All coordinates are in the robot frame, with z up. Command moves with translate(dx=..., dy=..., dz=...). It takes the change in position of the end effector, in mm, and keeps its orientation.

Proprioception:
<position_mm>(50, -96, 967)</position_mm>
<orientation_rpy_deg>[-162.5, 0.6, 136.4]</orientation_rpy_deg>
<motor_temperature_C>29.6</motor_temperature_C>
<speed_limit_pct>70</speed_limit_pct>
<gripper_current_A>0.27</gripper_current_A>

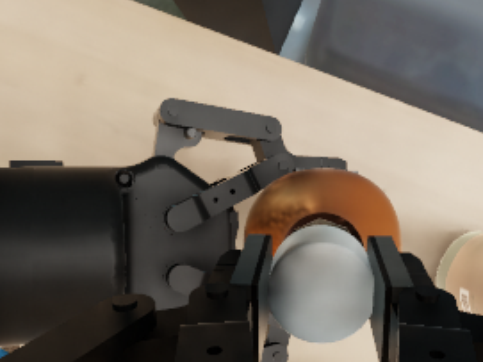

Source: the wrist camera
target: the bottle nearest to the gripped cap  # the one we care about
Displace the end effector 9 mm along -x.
translate(dx=-9, dy=0, dz=0)
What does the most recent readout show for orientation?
[-162.5, 0.6, 136.4]
